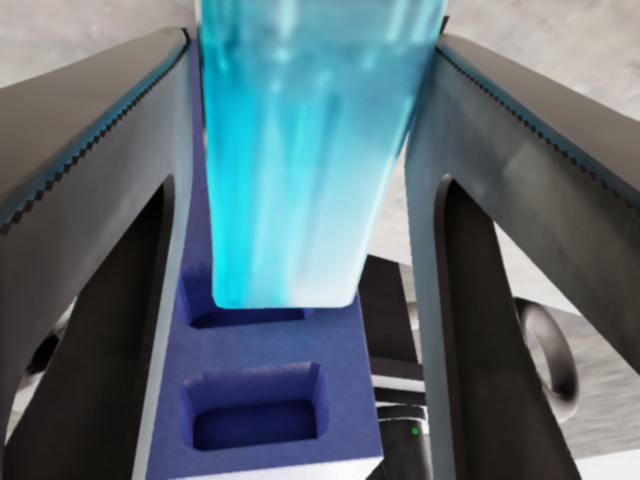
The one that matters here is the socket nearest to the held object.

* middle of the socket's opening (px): (246, 290)
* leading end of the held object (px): (284, 284)
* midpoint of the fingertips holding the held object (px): (306, 77)
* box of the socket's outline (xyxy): [176, 254, 314, 328]
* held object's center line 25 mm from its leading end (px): (290, 197)
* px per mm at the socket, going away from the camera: 4.9
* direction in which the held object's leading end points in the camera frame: [-0.08, 0.55, 0.83]
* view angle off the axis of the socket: 23 degrees
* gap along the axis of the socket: 10.3 mm
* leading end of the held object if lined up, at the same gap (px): (245, 267)
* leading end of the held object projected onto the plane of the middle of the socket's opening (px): (282, 306)

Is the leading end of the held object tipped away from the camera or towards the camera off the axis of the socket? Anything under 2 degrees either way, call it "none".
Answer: towards

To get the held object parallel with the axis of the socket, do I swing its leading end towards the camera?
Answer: no

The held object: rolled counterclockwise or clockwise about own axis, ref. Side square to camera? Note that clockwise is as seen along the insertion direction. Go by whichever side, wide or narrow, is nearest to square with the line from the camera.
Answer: counterclockwise

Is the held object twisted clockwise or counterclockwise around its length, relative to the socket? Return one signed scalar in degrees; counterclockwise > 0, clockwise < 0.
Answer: -3

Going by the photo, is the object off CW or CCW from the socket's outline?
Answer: It's off 3° CW.

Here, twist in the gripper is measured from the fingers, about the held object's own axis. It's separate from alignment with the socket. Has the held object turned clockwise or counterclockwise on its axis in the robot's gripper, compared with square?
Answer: counterclockwise

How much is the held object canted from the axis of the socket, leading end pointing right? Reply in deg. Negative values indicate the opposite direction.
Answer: 0

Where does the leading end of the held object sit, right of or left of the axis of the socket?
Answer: right

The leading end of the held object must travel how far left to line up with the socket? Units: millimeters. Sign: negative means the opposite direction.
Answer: 6.9

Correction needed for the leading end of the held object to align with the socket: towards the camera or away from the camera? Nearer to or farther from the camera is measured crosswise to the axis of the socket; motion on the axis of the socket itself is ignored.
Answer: away

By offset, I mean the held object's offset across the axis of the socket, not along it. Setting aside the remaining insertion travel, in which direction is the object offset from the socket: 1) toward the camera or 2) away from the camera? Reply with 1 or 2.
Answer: 1
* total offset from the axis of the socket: 7.6 mm
